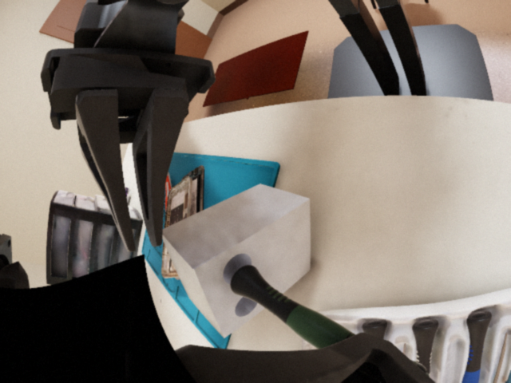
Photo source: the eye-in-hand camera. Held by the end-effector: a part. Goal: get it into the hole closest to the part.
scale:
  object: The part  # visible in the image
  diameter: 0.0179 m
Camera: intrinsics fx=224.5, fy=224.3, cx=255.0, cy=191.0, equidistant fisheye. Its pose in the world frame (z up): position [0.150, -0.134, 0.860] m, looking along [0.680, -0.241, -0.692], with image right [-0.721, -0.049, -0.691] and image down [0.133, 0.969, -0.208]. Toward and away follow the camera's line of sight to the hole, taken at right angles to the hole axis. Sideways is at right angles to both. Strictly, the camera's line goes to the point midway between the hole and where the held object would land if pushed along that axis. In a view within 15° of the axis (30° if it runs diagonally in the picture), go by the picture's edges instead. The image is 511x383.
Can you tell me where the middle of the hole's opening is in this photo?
(237, 269)
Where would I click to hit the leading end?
(241, 277)
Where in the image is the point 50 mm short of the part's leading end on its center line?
(318, 330)
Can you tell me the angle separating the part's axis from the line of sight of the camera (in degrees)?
52°
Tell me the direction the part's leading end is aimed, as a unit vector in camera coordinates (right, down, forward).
[-0.66, -0.22, 0.72]
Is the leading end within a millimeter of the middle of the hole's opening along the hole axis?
No
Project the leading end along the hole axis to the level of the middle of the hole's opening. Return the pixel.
(236, 273)
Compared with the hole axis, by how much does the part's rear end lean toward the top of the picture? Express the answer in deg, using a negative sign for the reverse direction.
1
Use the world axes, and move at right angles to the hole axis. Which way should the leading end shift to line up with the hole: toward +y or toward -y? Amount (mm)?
-y, 2.7 mm
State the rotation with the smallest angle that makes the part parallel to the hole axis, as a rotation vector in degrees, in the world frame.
[0, 0, 0]
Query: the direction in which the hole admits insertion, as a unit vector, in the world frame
[0.93, -0.36, 0.00]
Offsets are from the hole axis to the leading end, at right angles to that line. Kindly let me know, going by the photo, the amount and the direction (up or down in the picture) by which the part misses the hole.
Down, 2.5 mm
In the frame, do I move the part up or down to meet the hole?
up
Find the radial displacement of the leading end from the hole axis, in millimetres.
2.9 mm
